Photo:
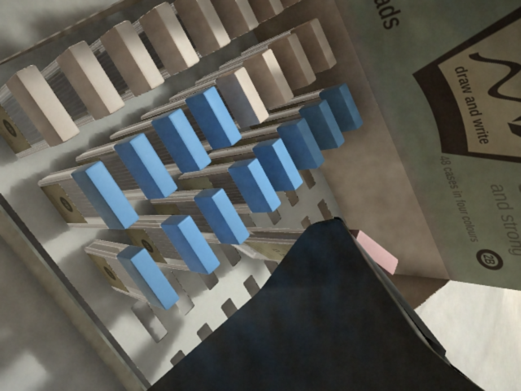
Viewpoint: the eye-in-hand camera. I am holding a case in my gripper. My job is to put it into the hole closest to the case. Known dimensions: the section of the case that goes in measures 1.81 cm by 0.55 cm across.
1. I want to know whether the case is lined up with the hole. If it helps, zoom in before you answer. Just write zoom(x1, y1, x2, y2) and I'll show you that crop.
zoom(170, 160, 330, 320)
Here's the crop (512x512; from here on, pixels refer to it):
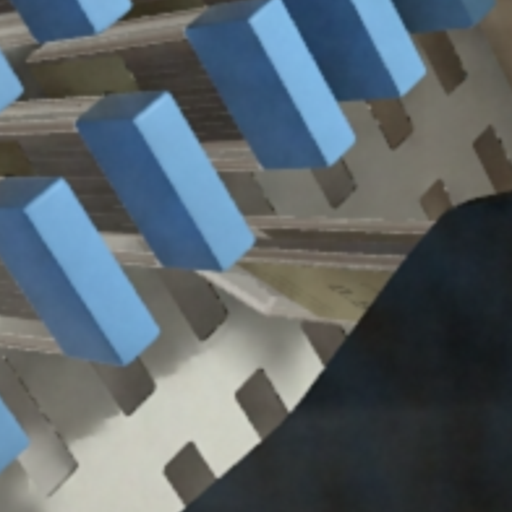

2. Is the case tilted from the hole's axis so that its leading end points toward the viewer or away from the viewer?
Away

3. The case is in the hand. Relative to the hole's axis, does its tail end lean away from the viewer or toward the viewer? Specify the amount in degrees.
6.3 deg toward

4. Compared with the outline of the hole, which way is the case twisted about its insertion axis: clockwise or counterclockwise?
It's twisted counterclockwise.

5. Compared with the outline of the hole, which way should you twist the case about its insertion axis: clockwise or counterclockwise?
Twist it clockwise.

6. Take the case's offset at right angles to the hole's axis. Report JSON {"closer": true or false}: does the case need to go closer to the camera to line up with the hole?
{"closer": true}

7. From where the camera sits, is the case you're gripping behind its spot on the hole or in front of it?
Behind

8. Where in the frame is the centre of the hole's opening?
(183,276)

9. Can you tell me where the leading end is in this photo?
(222,266)

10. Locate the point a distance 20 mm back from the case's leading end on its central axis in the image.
(312,272)

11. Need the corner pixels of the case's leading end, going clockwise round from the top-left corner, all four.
(178,213), (282,281), (265,317), (159,250)

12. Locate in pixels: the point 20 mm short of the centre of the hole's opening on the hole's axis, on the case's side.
(284,284)

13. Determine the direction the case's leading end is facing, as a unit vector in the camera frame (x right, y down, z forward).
[-0.56, 0.05, 0.83]

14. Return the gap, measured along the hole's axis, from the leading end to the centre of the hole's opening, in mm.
3

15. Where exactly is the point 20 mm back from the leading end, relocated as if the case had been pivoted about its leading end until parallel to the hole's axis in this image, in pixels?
(327,273)

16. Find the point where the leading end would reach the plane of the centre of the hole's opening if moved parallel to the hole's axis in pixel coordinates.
(210,265)
